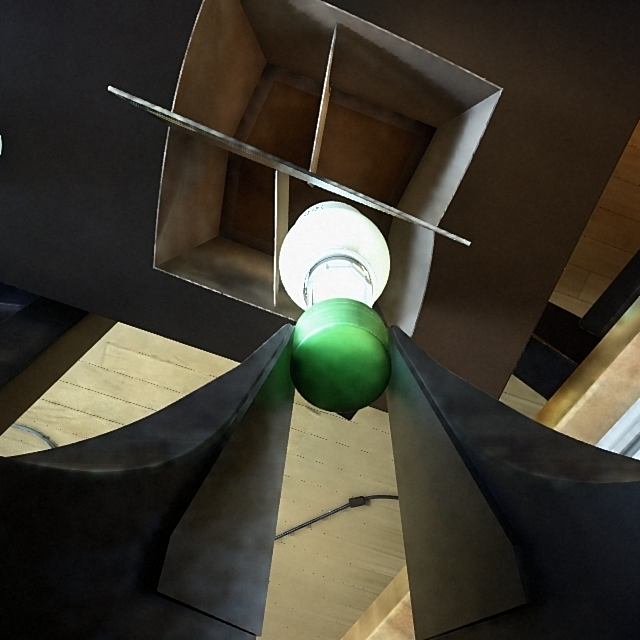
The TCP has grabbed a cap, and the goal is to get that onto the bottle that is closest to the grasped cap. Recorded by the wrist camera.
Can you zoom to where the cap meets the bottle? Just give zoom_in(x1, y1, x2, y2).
zoom_in(270, 270, 460, 460)
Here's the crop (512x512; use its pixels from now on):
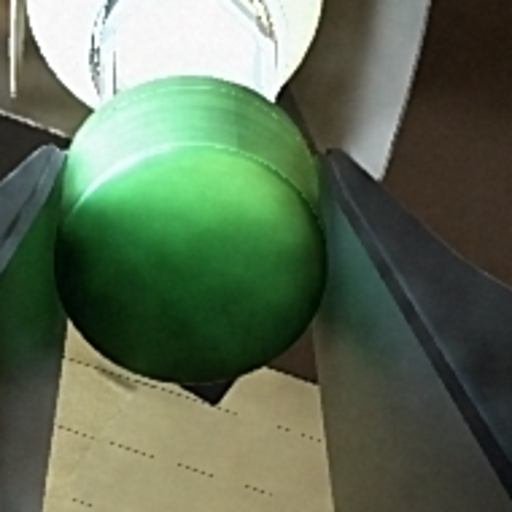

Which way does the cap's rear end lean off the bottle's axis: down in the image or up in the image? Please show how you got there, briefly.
Leading end at [188, 192]
10 mm back along its center line: [190, 238]
If it were straight, that would be at [192, 225]
The difference has a component of 13.1 px down in the image
At about 10.07 px/mm, that's 13.1 / 10.07 = 1.3 mm
Its rear end leans asin(1.3 / 10) = 7° that way, so its leading end points up in the image
Answer: Down

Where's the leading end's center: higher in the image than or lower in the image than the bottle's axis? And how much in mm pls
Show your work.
Leading end at [188, 192], bottle at [186, 82]
Gap along the axis ≈ 14.9 mm
Pushed straight on, it lands at [184, 151]
Its miss has a component of 69.0 px down in the image
Scale that way ≈ 8.71 px/mm
Offset = 69.0 / 8.71 = 7.9 mm
Answer: 7.9 mm lower
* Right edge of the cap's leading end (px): [315, 193]
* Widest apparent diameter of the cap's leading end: 254 px
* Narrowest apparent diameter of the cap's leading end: 228 px
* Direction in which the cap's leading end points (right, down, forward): [0.02, -0.39, 0.92]
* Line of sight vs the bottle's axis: 13 degrees
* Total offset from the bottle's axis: 7.9 mm
